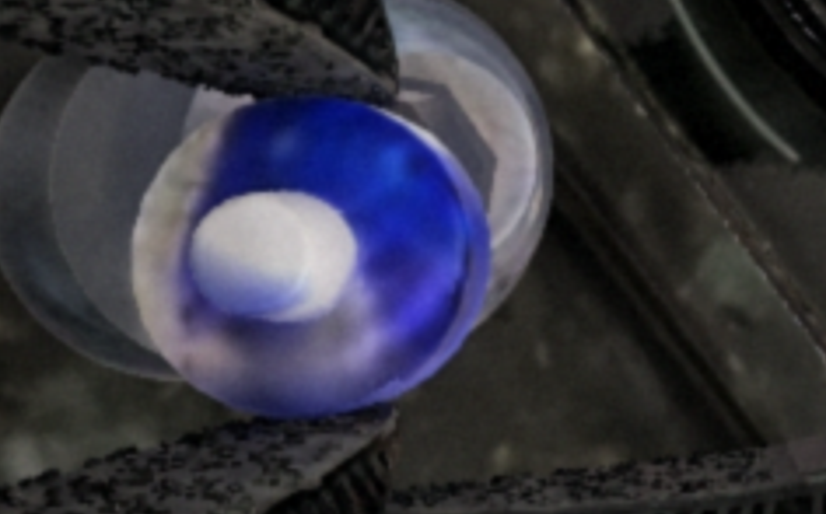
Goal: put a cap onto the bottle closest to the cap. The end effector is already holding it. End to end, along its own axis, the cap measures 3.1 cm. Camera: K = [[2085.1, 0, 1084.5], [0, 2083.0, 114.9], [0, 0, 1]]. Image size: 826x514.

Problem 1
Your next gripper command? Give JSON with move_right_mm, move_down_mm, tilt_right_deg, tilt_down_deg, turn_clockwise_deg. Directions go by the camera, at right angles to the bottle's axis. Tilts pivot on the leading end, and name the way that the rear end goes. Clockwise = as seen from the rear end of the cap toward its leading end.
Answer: {"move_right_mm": 5.9, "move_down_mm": -7.4, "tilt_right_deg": 25, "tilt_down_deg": 1, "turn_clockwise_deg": 0}
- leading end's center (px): (336, 256)
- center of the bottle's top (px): (380, 184)
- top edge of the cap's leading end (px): (339, 104)
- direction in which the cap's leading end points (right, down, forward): [-0.12, 0.07, 0.99]

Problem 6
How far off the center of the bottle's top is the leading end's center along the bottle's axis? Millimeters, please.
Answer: Can't tell exactly from nearly end-on: probably 0 to 19 mm. A side view would settle it.
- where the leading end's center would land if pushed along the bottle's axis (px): (318, 255)
